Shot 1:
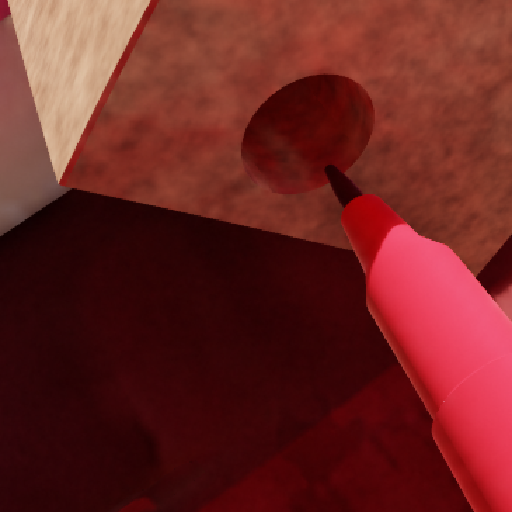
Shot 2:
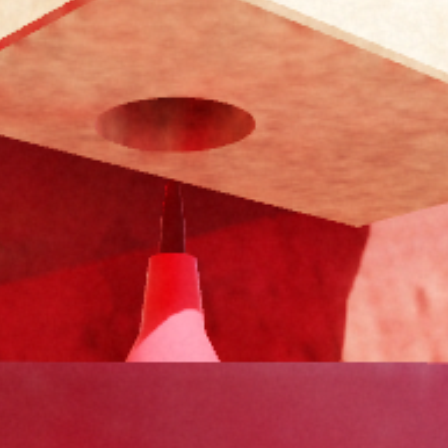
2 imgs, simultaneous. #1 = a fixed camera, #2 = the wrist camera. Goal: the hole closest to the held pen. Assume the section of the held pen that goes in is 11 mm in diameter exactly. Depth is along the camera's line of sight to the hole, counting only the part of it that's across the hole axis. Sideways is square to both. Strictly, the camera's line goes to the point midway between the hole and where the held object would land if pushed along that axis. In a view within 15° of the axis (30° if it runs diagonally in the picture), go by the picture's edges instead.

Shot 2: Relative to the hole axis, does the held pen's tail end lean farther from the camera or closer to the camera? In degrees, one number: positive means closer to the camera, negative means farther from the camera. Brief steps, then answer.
Leading end at (172, 178)
10 mm back along its center line: (172, 280)
If it were straight, that would be at (173, 282)
The difference has a component of 1.4 px closer to the camera
At about 2.38 px/mm, that's 1.4 / 2.38 = 0.6 mm
Its tail end leans asin(0.6 / 10) = 3° that way, so its leading end points farther from the camera
So: 3
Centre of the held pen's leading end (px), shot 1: (327, 166)
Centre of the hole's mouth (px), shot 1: (309, 136)
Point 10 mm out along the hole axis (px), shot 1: (351, 194)
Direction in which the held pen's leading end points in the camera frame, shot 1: [-0.36, -0.67, 0.65]
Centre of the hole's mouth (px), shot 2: (175, 126)
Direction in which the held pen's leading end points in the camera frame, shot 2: [0.00, -0.98, 0.18]
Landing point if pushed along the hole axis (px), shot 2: (172, 126)
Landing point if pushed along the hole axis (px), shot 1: (307, 138)
